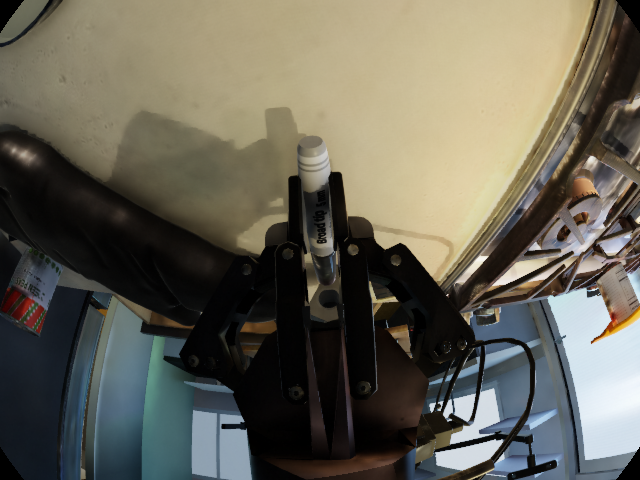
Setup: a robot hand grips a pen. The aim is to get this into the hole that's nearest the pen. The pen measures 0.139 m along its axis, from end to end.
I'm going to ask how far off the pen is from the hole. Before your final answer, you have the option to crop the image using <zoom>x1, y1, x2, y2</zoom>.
<zoom>270, 220, 390, 340</zoom>
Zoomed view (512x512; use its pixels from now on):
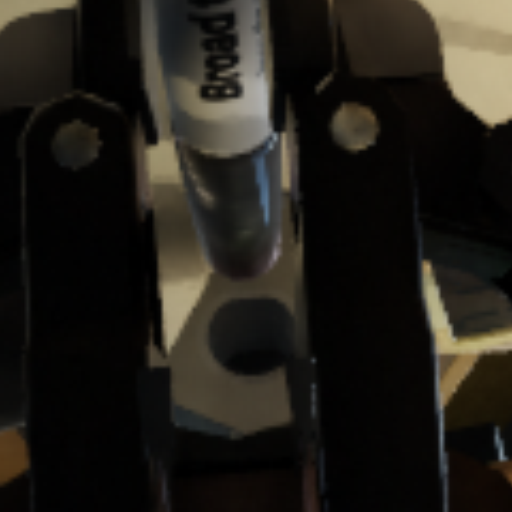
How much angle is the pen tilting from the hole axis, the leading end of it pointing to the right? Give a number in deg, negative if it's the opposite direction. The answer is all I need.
0
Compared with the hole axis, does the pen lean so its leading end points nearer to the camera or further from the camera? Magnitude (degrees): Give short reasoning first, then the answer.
Leading end at [241, 248]
50 mm back along its center line: [226, 116]
If it were straight, that would be at [222, 104]
The difference has a component of 12.3 px nearer to the camera
At about 4.74 px/mm, that's 12.3 / 4.74 = 2.6 mm
Its tail end leans asin(2.6 / 50) = 3° that way, so its leading end points further from the camera
Answer: 3° further
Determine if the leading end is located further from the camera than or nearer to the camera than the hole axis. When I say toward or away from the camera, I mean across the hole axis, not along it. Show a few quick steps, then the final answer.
Leading end at [241, 248], hole at [252, 334]
Gap along the axis ≈ 25.6 mm
Pushed straight in, it lands at [248, 303]
Its miss has a component of 31.0 px further from the camera
Scale that way ≈ 3.98 px/mm
Offset = 31.0 / 3.98 = 7.8 mm
Answer: Further
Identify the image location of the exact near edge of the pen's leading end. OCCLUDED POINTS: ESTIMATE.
[245, 282]
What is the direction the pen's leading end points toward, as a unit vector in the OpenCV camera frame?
[0.07, 0.57, 0.82]
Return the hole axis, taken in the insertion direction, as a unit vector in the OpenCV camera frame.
[0.08, 0.61, 0.79]
